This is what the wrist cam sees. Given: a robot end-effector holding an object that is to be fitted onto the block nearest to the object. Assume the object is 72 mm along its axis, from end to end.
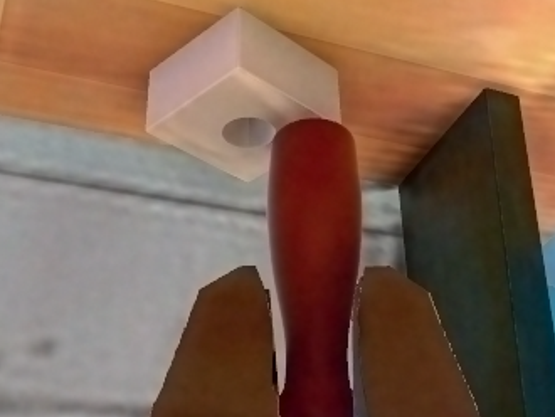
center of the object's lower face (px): [313, 144]
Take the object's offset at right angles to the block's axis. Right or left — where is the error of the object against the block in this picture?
Right
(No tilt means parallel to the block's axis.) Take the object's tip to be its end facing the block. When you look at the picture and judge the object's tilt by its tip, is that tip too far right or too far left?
The tip is too far right.
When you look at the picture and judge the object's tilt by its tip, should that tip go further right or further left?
The tip should go further left.
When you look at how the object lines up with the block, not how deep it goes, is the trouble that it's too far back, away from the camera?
No
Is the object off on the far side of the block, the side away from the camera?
No
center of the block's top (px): [244, 131]
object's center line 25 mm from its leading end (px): [315, 248]
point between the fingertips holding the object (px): [316, 318]
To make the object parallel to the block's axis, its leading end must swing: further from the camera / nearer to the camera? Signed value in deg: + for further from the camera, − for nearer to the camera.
-5
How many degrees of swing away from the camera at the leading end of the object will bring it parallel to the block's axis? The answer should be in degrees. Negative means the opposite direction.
-5
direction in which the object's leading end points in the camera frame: [-0.01, -0.79, 0.62]
